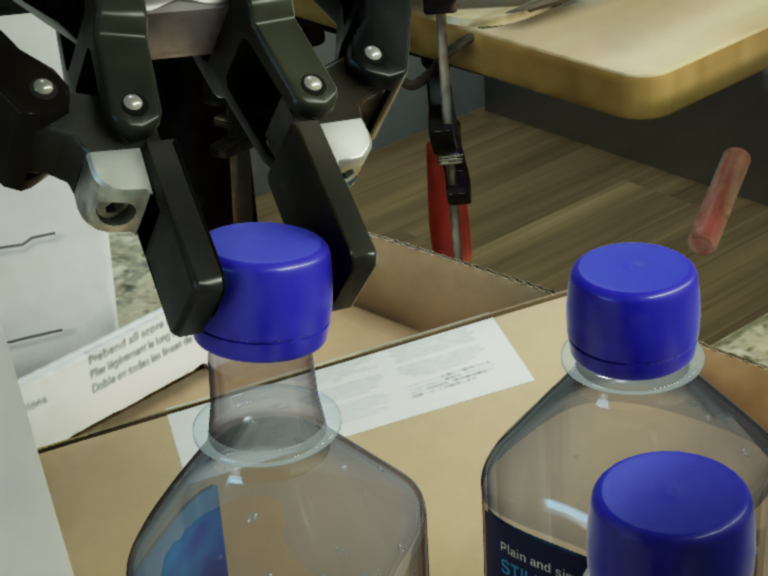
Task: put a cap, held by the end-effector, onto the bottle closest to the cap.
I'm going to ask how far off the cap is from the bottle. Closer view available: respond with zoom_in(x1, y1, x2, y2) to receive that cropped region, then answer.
zoom_in(160, 200, 370, 410)
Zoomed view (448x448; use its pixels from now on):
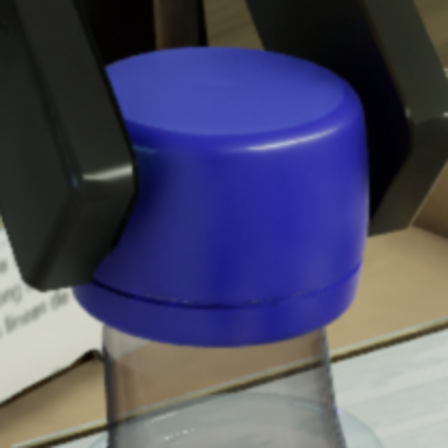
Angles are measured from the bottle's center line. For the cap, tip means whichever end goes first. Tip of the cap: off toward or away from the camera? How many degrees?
Toward, 5°
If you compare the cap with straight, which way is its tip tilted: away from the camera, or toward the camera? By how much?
Toward the camera, 5 degrees
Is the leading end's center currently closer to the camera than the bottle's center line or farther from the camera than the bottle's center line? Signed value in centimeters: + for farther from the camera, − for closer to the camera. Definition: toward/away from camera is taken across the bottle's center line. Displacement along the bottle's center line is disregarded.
-0.15
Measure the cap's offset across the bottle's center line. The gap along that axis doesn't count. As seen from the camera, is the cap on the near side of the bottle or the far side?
near
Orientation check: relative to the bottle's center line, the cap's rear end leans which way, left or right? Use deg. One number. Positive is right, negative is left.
6
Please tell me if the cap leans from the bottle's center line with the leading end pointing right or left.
Left
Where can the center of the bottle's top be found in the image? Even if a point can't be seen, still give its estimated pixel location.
(212, 322)
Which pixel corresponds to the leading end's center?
(214, 291)
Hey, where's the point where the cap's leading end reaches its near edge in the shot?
(222, 351)
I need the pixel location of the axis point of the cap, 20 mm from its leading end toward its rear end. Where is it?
(217, 106)
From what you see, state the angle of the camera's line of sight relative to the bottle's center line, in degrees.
61°
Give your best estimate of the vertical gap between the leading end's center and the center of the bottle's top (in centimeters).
0.44 cm
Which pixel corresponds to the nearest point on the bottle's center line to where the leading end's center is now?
(209, 284)
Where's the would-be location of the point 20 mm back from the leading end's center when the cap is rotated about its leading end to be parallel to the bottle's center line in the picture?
(196, 114)
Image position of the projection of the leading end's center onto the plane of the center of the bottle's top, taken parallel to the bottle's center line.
(218, 329)
